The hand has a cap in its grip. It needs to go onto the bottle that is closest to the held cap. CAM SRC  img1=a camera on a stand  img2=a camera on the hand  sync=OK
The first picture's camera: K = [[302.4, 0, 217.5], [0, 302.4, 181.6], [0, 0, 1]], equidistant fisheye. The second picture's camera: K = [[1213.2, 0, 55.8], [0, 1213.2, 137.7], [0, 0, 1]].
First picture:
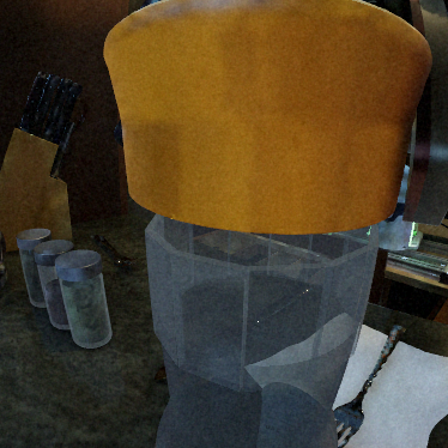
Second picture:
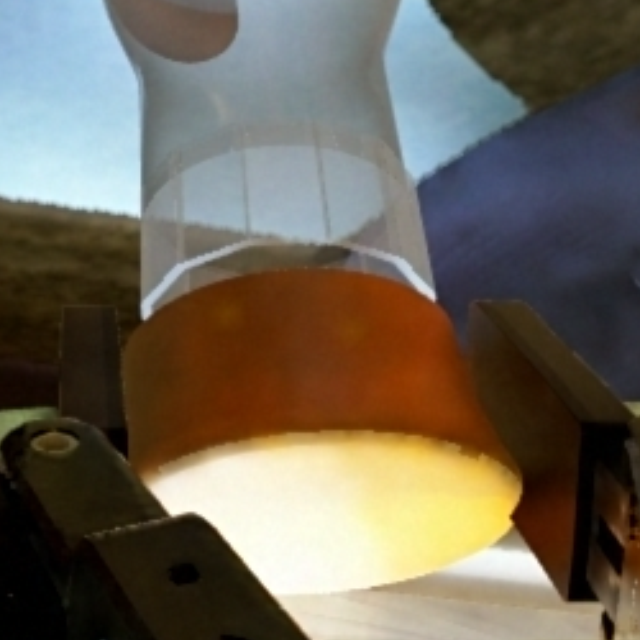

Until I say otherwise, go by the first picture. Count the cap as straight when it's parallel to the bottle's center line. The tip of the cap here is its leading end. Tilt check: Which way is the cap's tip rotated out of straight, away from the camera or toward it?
The tip is rotated 2.2° away from the camera.

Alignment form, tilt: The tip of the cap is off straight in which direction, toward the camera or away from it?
The tip is off straight by 2.2° away from the camera.

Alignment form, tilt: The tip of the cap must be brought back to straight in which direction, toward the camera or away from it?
The tip must be brought back 2.2° toward the camera.

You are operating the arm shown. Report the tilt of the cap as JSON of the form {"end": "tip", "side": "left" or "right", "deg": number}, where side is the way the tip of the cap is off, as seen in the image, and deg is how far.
{"end": "tip", "side": "left", "deg": 1.6}
